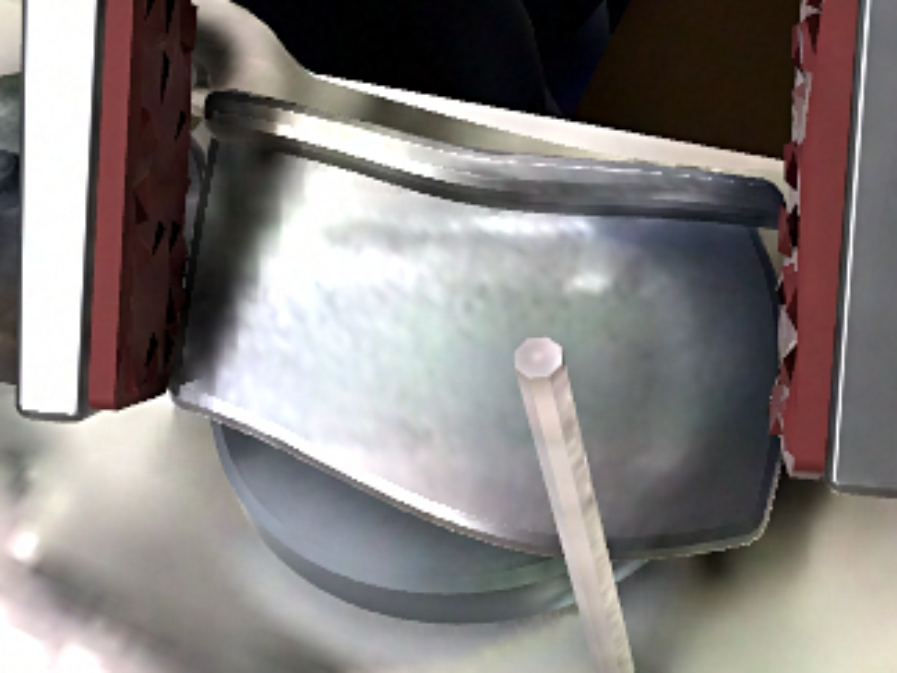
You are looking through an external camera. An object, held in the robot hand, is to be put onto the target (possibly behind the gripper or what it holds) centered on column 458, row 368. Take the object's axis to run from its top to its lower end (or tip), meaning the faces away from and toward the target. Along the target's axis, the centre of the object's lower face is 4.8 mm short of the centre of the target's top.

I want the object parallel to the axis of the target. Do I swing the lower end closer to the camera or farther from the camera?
Closer
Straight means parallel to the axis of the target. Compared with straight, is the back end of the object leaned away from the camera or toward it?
Toward the camera
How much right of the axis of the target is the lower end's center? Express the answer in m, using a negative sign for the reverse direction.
0.0007
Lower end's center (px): [458, 332]
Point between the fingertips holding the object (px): [452, 423]
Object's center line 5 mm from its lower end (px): [455, 303]
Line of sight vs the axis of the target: 35°
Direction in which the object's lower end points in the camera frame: [0.17, 0.48, 0.86]
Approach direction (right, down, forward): [0.25, 0.61, 0.75]
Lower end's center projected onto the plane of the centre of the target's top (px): [467, 366]
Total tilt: 11°
